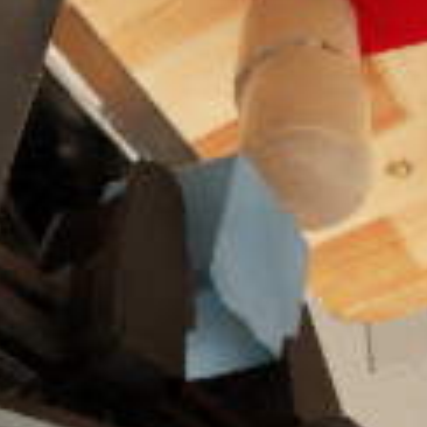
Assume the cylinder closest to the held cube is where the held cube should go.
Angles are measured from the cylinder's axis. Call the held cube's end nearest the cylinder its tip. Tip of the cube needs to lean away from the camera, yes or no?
Yes
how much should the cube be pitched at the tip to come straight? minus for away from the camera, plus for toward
-11°
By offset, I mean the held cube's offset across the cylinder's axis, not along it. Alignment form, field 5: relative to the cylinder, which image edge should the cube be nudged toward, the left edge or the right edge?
Right edge
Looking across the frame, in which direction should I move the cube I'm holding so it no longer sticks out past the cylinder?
To the right.
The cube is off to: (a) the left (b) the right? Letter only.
a
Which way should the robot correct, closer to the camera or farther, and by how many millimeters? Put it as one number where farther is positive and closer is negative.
+4.2 mm
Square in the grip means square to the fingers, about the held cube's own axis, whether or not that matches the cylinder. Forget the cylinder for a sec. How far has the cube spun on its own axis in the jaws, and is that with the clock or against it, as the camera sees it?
10 degrees with the clock
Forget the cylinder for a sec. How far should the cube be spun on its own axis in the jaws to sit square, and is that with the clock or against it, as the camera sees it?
10 degrees against the clock
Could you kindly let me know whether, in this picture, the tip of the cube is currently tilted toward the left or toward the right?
The tip is tilted toward the right.
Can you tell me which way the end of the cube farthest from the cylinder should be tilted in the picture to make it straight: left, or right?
Right
